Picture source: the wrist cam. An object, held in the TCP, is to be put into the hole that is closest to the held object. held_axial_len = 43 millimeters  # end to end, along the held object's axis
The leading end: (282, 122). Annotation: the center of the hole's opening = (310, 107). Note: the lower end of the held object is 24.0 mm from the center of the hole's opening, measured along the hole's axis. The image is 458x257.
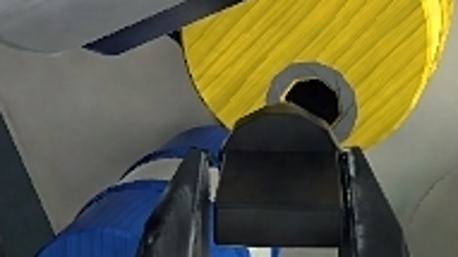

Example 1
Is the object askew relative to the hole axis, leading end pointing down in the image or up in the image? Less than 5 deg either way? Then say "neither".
neither
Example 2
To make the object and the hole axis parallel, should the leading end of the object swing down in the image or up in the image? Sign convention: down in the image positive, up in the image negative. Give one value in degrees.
+3
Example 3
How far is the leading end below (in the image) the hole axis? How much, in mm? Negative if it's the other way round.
-4.1
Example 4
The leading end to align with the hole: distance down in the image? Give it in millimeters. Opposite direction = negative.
+4.1
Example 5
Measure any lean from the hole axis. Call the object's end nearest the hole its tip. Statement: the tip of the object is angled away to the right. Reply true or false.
false
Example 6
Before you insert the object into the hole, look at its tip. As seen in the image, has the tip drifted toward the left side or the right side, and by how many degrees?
The left side, 14 degrees
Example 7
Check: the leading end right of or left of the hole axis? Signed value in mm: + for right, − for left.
-0.3
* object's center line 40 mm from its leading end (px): (278, 218)
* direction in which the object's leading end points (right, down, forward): [0.01, -0.33, 0.94]
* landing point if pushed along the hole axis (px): (309, 90)
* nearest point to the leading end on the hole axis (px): (284, 141)
